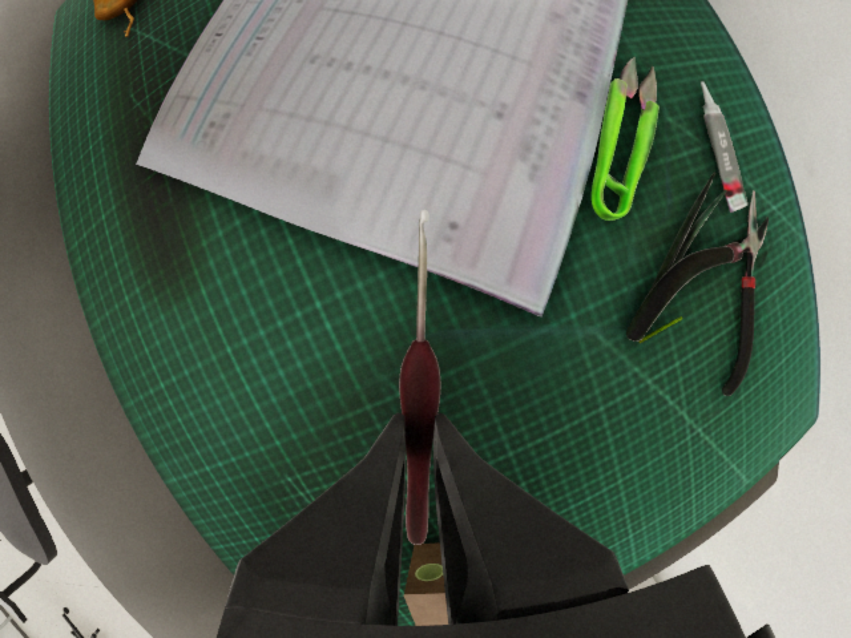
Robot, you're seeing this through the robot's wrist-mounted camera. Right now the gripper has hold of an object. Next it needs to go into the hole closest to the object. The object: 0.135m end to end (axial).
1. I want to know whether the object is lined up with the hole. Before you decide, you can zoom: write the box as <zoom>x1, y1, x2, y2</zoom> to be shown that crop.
<zoom>340, 450, 510, 620</zoom>
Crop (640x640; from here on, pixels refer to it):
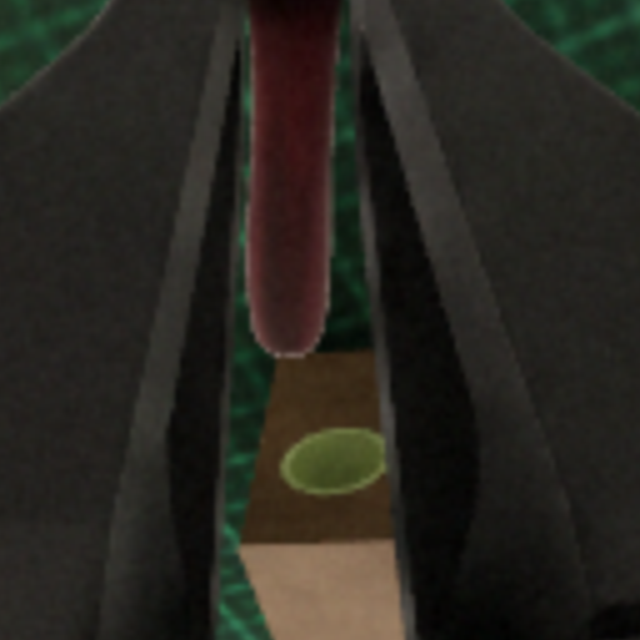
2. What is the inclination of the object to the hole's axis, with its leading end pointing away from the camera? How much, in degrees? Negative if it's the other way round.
18
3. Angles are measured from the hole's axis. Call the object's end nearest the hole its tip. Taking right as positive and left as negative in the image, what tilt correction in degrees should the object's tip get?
9°
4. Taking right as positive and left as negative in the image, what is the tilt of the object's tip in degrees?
-9°
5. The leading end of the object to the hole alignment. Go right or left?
Right
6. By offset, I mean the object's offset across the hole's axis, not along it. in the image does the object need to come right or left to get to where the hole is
right
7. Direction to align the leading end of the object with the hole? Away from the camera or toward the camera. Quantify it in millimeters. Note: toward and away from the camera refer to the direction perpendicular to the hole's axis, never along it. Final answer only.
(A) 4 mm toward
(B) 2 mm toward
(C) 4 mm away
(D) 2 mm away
C
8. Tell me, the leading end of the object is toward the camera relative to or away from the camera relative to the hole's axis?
Toward
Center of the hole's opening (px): (336, 460)
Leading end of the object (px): (287, 344)
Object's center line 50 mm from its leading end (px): (293, 65)
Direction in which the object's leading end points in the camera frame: [-0.03, 0.91, 0.41]
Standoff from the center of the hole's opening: 26 mm
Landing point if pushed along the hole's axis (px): (330, 483)
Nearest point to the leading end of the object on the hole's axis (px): (295, 320)
